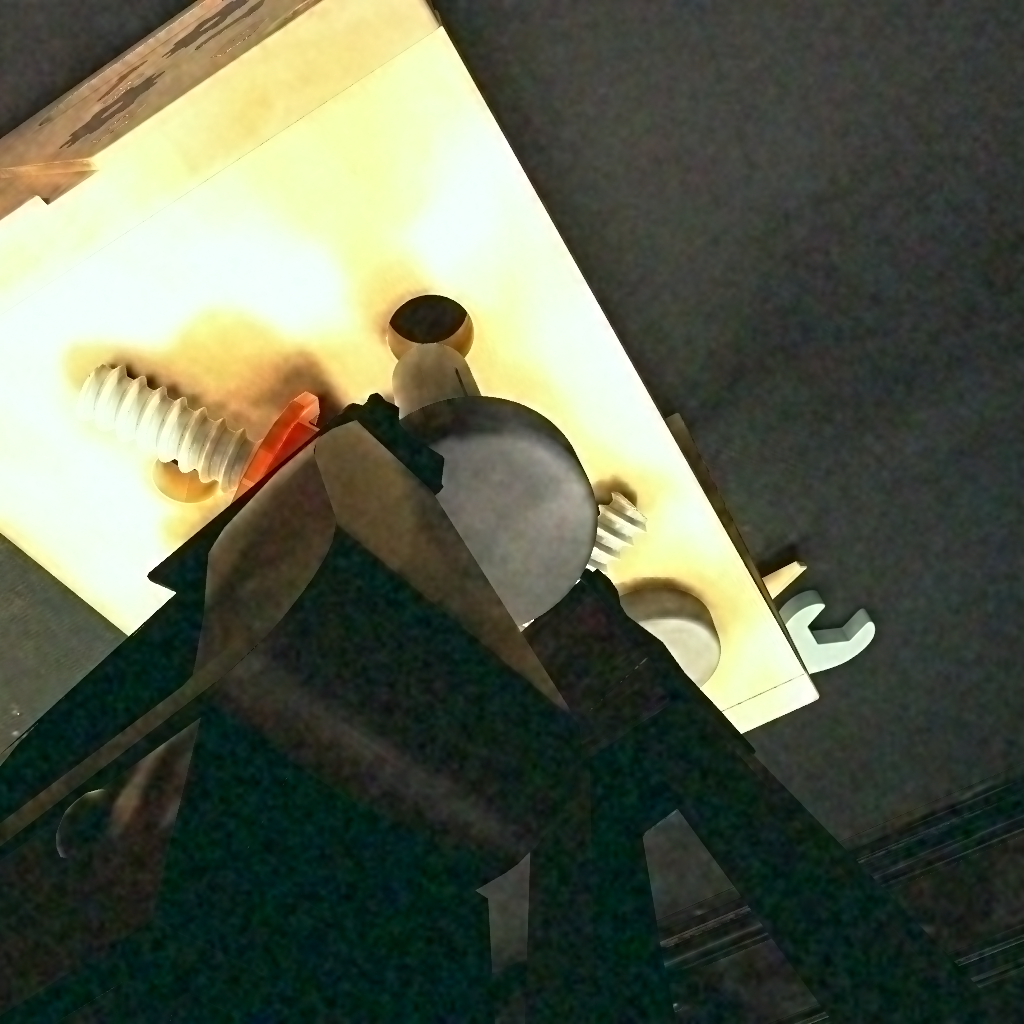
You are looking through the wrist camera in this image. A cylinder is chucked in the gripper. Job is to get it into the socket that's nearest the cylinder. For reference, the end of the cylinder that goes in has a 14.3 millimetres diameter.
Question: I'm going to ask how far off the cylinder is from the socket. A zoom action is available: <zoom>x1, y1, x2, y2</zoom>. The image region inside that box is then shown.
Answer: <zoom>90, 210, 540, 660</zoom>
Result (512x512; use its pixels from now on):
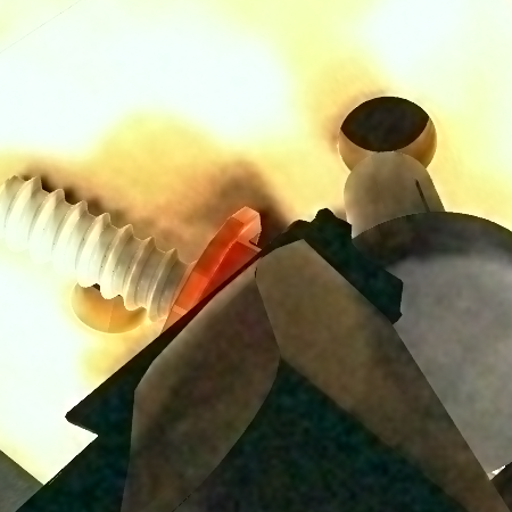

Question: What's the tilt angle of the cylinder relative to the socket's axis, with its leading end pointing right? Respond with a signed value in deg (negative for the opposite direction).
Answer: -4

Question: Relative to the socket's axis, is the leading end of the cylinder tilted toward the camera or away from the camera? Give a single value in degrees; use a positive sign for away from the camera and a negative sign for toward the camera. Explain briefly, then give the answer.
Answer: If it were straight, the cylinder would be seen about 31° from end-on
It's seen about 23° from end-on
Its rear end leans 31 - 23 = 8° toward the camera, so its leading end points away from the camera
Answer: 8

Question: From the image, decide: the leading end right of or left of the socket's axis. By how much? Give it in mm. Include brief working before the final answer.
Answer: Leading end at (388, 193), socket at (387, 142)
Gap along the axis ≈ 13.2 mm
Pushed straight in, it lands at (382, 152)
Its miss has a component of 6.7 px left
Scale that way ≈ 6.11 px/mm
Offset = 6.7 / 6.11 = 1.1 mm
Answer: left, 1.1 mm

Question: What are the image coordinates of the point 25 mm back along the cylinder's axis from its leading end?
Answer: (409, 263)

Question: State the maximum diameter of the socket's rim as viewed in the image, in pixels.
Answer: 99 px

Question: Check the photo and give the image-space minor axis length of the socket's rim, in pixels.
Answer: 88 px

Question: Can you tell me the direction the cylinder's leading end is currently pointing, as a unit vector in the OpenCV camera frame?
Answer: [-0.18, -0.49, 0.85]

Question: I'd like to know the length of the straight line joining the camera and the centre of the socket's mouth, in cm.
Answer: 18.9 cm

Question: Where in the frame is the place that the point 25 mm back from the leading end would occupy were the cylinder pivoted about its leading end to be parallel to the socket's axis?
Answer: (401, 285)

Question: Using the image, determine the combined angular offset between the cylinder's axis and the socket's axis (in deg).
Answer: 8°
